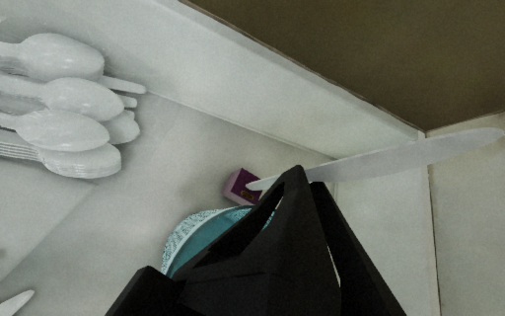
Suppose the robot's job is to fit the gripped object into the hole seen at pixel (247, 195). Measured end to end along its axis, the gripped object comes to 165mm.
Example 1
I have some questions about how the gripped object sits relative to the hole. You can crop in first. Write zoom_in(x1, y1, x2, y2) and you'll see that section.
zoom_in(200, 150, 300, 250)
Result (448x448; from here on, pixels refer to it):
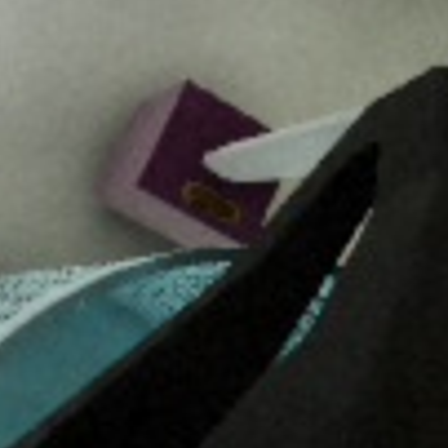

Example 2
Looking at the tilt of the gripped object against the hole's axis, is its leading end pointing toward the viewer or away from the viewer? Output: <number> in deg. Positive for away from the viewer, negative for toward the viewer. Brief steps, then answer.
If it were straight, the gripped object would be seen about 23° from end-on
It's seen about 23° from end-on
Its back end leans 23 - 23 = 0°
Final answer: 0

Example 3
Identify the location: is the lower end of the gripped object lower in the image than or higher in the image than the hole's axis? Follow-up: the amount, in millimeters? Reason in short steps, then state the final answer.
Leading end at [217, 168], hole at [211, 202]
Gap along the axis ≈ 0.6 mm
Pushed straight in, it lands at [216, 169]
Its miss has a component of 32.2 px toward the top of the picture
Scale that way ≈ 4.73 px/mm
Offset = 32.2 / 4.73 = 6.8 mm
Final answer: Higher, 6.8 mm

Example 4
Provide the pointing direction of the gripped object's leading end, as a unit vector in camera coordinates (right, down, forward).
[-0.40, 0.20, 0.89]

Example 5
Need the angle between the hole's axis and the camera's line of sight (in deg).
23 degrees
